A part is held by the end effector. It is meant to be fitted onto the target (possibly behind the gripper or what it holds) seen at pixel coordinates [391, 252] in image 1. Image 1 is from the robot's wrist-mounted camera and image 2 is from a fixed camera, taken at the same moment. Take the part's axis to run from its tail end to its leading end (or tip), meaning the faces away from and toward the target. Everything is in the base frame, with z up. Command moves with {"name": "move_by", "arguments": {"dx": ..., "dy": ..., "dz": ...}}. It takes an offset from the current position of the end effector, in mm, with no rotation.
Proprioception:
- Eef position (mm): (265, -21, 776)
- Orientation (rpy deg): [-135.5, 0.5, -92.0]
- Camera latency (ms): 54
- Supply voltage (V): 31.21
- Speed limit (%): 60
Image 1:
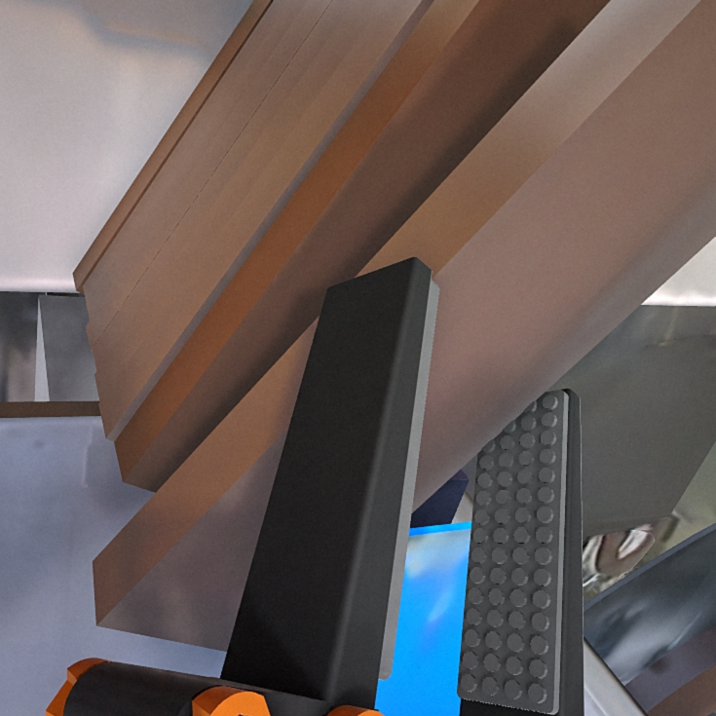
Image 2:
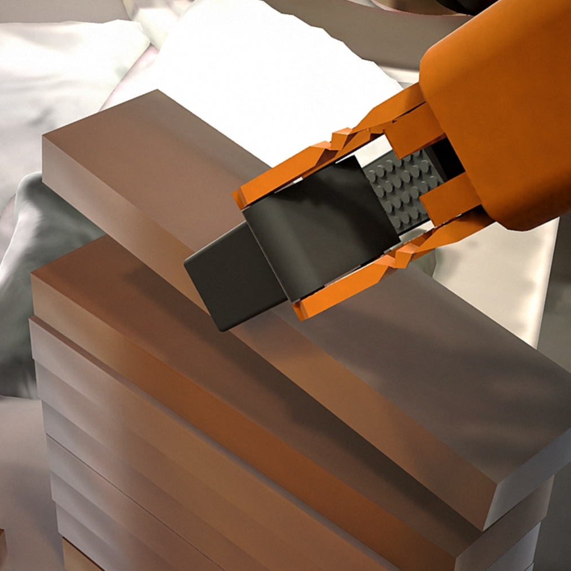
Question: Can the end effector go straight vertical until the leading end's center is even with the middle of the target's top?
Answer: {"name": "move_by", "arguments": {"dx": 0, "dy": 0, "dz": -30}}

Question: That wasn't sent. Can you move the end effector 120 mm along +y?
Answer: {"name": "move_by", "arguments": {"dx": 0, "dy": 120, "dz": 0}}
